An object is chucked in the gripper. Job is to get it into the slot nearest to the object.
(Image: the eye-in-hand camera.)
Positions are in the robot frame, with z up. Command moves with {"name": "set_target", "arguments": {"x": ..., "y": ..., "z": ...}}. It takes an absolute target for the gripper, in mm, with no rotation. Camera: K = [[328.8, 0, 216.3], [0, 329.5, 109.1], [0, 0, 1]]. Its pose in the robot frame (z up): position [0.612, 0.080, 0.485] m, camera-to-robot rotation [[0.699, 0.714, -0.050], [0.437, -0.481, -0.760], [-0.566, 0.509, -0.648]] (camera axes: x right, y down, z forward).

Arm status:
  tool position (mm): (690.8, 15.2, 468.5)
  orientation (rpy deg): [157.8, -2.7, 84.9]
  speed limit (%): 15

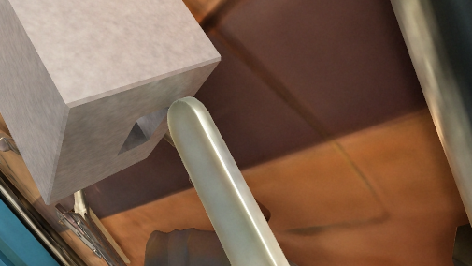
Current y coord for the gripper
15.2
